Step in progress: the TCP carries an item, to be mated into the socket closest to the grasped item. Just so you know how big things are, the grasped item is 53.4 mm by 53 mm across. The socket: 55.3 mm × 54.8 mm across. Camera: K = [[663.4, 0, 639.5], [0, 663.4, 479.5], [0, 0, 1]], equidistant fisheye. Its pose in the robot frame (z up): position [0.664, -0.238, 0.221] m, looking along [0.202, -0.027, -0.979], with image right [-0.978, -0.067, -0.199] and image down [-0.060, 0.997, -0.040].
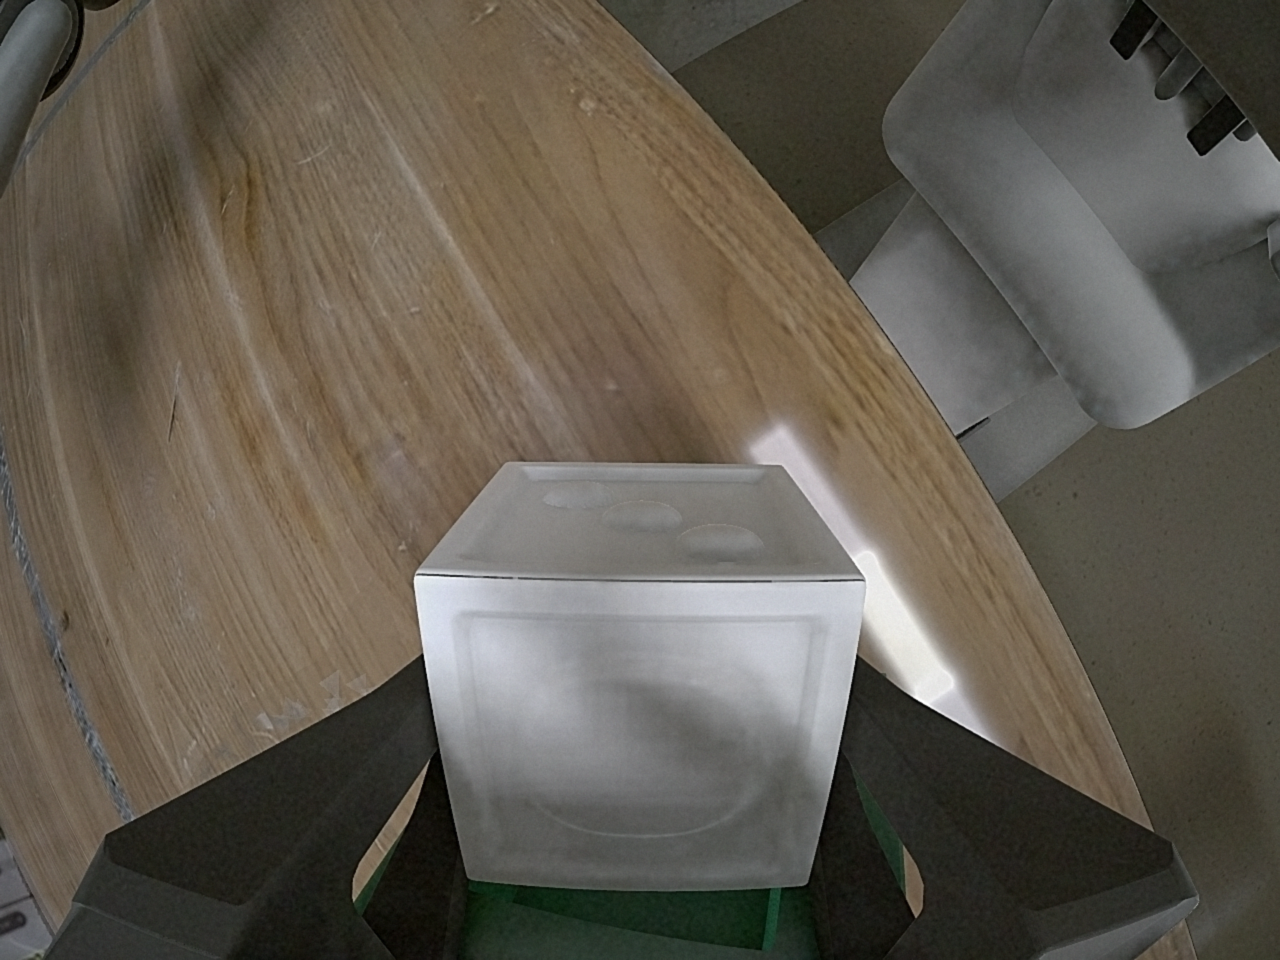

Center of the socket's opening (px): (642, 806)
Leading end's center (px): (639, 782)
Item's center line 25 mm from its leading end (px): (640, 670)
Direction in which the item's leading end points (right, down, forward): [-0.01, 0.96, 0.27]
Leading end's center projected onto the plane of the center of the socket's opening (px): (639, 807)
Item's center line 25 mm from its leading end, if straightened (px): (638, 677)

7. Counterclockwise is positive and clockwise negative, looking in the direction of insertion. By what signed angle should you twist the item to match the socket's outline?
-13°

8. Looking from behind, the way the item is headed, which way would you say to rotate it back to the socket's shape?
Clockwise.

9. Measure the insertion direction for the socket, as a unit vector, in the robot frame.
[0.01, 0.92, -0.38]

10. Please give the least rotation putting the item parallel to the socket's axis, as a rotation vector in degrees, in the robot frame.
[-5, 0, 0]

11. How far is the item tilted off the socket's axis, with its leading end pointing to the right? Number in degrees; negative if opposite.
-1

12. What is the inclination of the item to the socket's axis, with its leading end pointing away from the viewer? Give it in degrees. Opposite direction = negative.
-5
